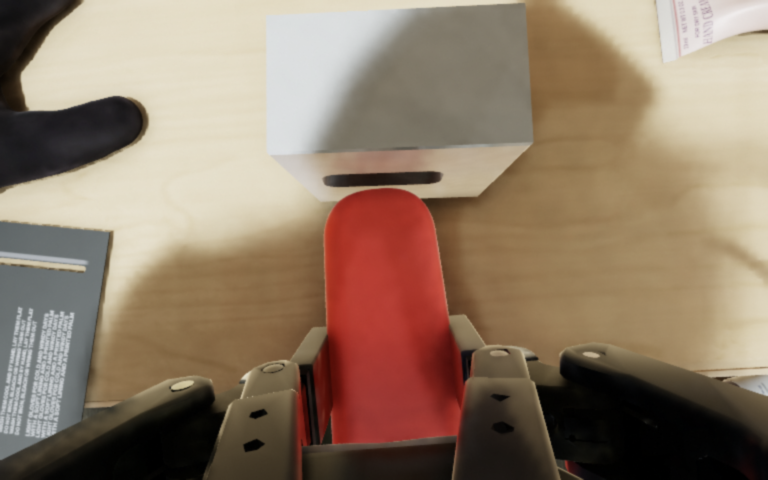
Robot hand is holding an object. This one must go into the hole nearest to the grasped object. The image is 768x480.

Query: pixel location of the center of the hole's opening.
(381, 179)
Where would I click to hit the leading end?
(375, 191)
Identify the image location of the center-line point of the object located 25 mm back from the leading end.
(382, 265)
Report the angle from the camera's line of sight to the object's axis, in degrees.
78
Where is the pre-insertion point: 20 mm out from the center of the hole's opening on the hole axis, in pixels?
(383, 239)
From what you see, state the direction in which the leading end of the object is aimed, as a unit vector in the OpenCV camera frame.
[-0.10, -0.99, 0.08]
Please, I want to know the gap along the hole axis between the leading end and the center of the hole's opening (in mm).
3
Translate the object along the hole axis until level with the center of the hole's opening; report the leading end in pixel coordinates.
(375, 181)
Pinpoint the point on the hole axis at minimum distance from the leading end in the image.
(382, 190)
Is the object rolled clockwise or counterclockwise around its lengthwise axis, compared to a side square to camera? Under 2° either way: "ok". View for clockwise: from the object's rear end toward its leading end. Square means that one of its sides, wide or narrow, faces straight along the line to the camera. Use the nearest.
counterclockwise
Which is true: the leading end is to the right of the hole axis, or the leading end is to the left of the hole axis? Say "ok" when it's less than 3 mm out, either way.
ok
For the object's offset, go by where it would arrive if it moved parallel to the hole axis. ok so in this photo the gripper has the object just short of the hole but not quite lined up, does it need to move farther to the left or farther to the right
farther to the right
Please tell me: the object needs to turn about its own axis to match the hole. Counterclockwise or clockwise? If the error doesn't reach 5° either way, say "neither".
neither
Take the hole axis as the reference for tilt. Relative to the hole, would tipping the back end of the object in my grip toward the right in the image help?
No
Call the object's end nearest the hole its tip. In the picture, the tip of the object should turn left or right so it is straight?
right
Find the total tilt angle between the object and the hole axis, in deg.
4
